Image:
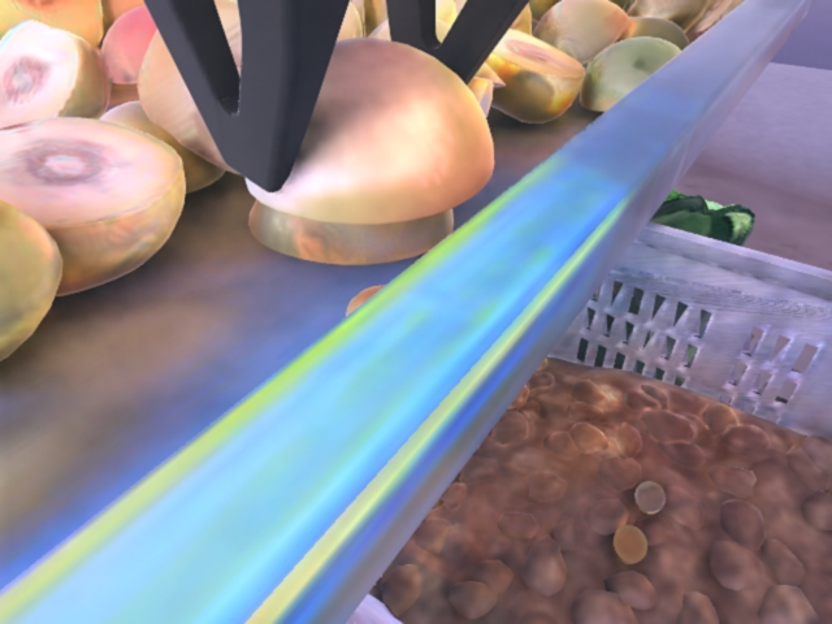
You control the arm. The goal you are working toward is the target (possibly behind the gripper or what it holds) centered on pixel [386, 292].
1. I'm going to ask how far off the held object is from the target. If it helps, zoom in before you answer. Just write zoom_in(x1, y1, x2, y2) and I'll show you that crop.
zoom_in(220, 0, 600, 380)
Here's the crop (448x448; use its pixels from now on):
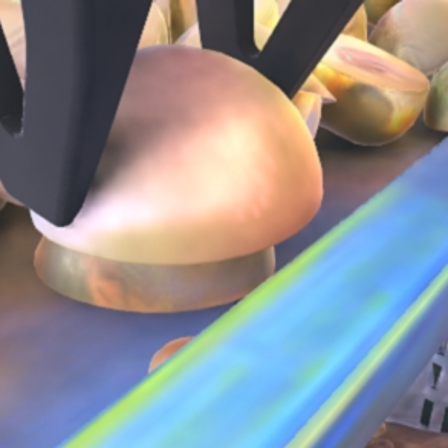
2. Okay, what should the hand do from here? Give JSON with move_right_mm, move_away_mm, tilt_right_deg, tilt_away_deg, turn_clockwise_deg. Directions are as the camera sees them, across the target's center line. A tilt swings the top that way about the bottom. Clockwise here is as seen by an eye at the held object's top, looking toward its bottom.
{"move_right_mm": 1.3, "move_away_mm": -0.8, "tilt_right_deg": 0, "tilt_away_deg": -1, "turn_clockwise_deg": 0}
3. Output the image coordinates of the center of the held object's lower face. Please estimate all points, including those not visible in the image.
[178, 195]
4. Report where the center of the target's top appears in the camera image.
[196, 345]
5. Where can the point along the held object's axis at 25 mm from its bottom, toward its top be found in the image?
[166, 54]
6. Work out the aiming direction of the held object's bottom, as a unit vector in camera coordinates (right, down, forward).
[0.02, 0.78, 0.63]
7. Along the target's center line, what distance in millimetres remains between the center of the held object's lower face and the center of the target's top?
36.3 mm
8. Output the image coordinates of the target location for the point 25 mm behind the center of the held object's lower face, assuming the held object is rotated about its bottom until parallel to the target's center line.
[166, 55]
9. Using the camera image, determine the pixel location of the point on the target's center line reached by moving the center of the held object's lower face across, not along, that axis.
[184, 196]
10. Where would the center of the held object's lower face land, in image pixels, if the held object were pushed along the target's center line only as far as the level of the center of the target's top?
[190, 343]
